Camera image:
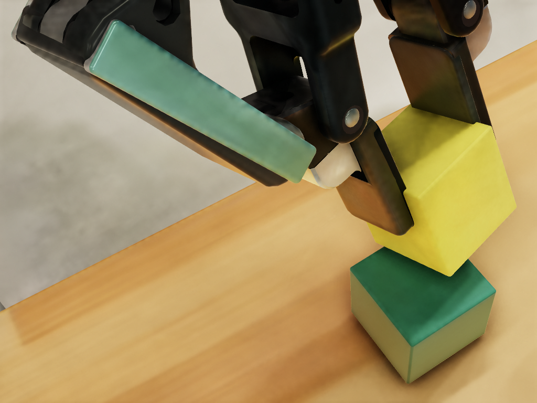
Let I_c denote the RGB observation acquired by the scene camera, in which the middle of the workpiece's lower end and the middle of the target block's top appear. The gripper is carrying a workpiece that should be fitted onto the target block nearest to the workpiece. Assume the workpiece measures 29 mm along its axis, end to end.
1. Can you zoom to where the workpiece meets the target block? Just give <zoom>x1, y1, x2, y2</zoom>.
<zoom>247, 113, 537, 403</zoom>
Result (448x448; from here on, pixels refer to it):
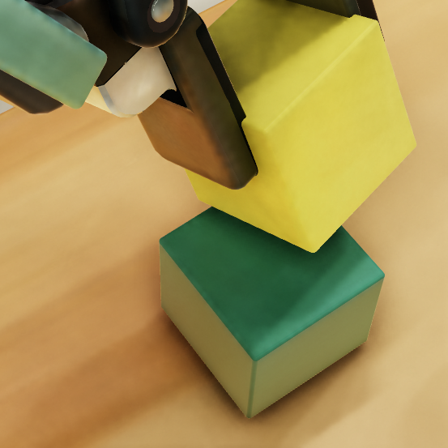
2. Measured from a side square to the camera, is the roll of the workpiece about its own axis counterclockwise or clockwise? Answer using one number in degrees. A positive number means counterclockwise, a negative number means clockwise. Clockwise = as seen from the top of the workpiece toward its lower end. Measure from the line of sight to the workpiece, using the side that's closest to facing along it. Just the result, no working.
+35
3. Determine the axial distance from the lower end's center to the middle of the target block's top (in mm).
8
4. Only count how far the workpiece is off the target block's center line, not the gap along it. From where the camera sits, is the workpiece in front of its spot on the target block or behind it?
behind
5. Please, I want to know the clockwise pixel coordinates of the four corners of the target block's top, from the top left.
x=156, y=238, x=284, y=158, x=388, y=274, x=254, y=362
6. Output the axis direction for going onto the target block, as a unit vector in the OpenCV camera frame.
[0.09, 0.53, 0.84]
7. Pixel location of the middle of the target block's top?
x=270, y=256
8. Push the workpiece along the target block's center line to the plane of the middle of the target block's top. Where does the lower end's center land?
x=302, y=194
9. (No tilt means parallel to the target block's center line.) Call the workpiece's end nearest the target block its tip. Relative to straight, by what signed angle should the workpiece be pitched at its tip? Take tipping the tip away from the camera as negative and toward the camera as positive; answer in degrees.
-14°
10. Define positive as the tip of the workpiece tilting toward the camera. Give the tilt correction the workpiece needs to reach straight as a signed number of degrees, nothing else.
-14
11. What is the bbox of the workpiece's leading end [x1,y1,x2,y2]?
[197, 102, 419, 255]
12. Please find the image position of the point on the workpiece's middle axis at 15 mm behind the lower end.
x=282, y=114
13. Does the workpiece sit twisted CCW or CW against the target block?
It sits twisted 13° CCW.
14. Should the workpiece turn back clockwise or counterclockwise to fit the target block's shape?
clockwise
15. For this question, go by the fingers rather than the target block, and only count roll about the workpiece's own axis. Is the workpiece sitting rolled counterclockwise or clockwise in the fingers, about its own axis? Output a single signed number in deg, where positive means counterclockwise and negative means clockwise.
-1
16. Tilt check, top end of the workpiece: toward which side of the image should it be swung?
Right
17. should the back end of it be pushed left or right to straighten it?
right
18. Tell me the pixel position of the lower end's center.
x=305, y=174
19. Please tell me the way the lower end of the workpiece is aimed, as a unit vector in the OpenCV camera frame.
[0.39, 0.71, 0.58]
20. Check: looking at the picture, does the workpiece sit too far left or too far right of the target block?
Too far right
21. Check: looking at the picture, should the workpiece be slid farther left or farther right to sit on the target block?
Farther left
